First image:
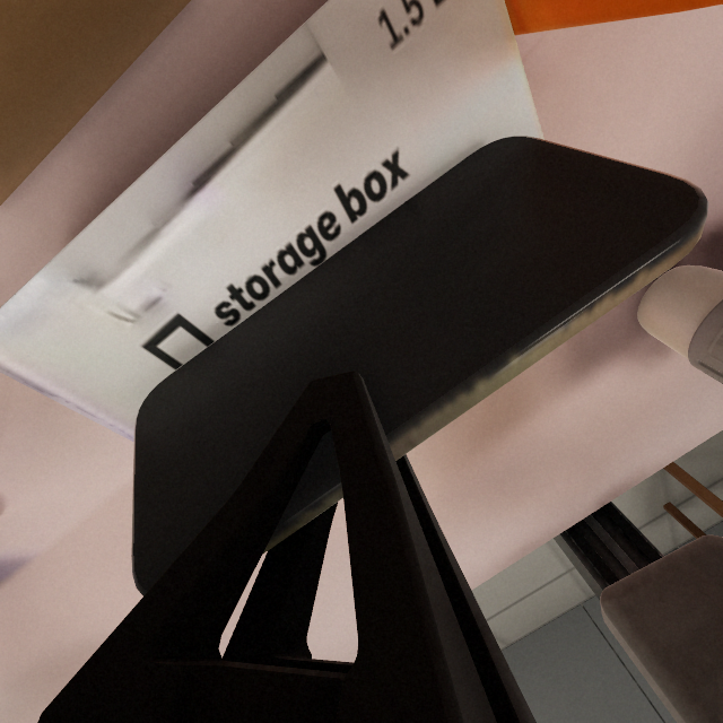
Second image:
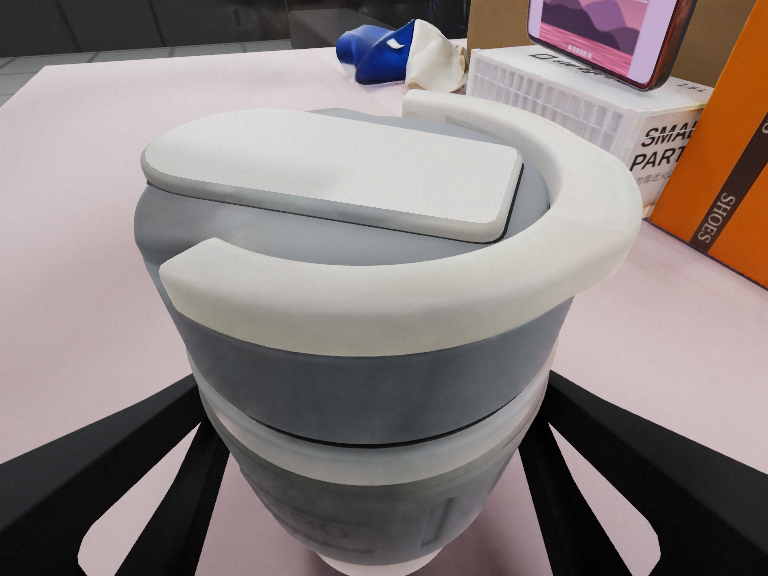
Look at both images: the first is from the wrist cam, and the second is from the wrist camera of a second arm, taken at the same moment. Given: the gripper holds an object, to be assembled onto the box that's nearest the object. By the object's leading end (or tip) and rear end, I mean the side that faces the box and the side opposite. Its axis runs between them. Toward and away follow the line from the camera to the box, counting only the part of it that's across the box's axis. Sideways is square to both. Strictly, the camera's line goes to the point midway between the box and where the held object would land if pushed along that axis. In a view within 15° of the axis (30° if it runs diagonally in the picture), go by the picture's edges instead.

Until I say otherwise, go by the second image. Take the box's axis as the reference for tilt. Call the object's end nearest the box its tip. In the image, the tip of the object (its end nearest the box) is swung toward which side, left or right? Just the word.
right
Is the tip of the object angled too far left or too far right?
Too far right
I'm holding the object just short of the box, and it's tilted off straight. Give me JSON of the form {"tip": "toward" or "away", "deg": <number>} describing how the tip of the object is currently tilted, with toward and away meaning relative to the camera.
{"tip": "away", "deg": 9}
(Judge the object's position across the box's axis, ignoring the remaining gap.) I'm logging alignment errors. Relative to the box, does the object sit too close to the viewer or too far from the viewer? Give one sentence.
It sits too close to the viewer.
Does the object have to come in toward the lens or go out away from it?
out
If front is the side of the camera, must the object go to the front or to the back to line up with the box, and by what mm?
To the back, 11 mm.
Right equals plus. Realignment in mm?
2 mm
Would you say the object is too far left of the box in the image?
Yes
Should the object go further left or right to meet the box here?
right
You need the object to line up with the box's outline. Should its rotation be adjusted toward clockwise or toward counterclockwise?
It should be adjusted toward counterclockwise.
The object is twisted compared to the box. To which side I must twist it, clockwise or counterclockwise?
Counterclockwise
